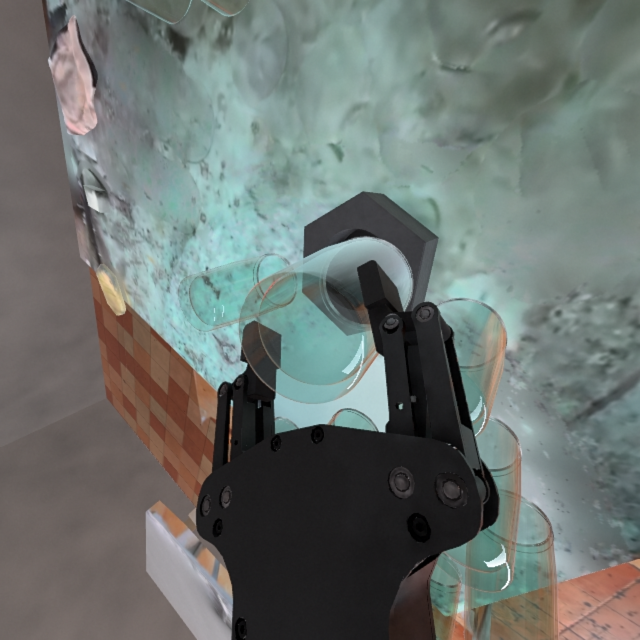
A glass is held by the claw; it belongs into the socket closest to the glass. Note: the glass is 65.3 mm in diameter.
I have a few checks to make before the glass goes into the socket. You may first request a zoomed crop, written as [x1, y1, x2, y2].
[170, 110, 510, 450]
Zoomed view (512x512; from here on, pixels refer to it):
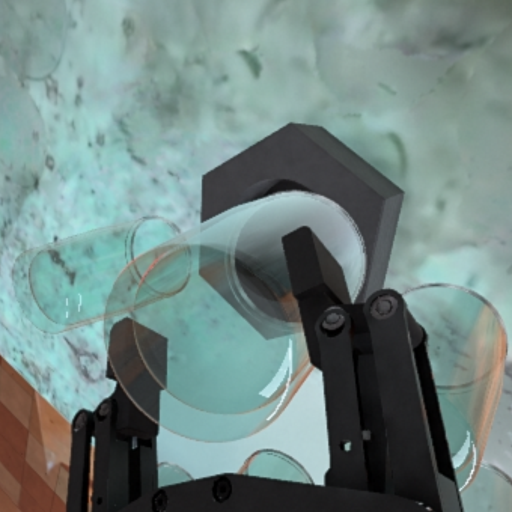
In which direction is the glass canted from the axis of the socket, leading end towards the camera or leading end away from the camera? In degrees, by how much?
Away, 11°
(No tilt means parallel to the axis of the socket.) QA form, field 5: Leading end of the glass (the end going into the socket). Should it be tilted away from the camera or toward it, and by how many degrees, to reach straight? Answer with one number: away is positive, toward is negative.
-11°
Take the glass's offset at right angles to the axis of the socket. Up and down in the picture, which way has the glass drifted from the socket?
Down
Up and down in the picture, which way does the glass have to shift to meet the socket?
Up
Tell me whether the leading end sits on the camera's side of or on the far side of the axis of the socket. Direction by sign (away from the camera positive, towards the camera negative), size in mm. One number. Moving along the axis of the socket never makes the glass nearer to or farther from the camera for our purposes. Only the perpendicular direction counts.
-18
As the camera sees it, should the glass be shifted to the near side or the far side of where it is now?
the far side
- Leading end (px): (294, 262)
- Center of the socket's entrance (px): (276, 243)
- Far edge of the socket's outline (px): (230, 264)
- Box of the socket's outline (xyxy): [225, 178, 336, 302]
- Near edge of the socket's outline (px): (331, 217)
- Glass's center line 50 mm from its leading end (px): (263, 288)
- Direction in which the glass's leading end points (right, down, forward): [0.37, -0.31, 0.87]
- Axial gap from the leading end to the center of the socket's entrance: 25 mm
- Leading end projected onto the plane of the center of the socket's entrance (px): (314, 252)
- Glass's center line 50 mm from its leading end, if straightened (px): (240, 290)
